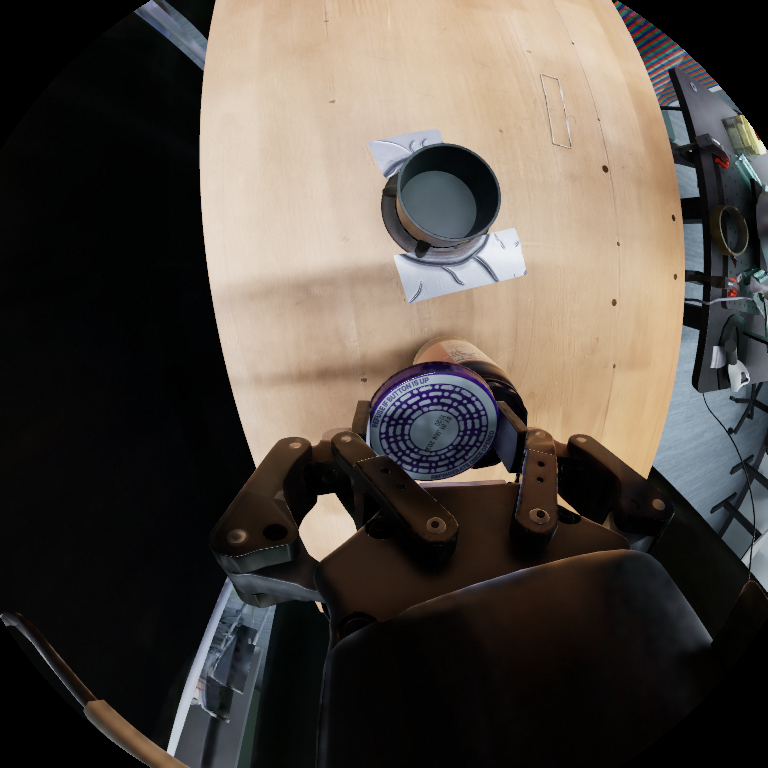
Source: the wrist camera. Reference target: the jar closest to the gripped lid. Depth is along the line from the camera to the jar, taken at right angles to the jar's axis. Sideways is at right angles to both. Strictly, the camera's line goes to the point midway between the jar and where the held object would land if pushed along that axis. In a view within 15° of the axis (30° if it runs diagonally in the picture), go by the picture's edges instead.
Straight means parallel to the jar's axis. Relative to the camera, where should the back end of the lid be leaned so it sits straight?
Toward the camera

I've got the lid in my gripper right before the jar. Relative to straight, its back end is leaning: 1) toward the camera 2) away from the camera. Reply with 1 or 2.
2
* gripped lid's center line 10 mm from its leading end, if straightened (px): (435, 431)
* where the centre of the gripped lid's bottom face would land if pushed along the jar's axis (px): (425, 402)

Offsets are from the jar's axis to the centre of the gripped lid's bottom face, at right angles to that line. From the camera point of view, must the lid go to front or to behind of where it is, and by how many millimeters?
To behind, 36.5 mm

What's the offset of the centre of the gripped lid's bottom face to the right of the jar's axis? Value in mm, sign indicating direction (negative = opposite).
-24.8

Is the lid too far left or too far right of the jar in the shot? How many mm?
Left, 24.8 mm
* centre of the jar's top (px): (485, 430)

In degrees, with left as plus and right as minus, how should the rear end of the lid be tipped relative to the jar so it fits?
-3°

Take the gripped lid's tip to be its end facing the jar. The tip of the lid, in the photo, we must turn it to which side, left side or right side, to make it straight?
left
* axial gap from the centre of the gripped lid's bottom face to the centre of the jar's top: 25.8 mm
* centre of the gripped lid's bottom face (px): (432, 422)
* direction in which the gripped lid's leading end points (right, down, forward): [0.00, -0.45, 0.89]
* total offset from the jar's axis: 44.1 mm
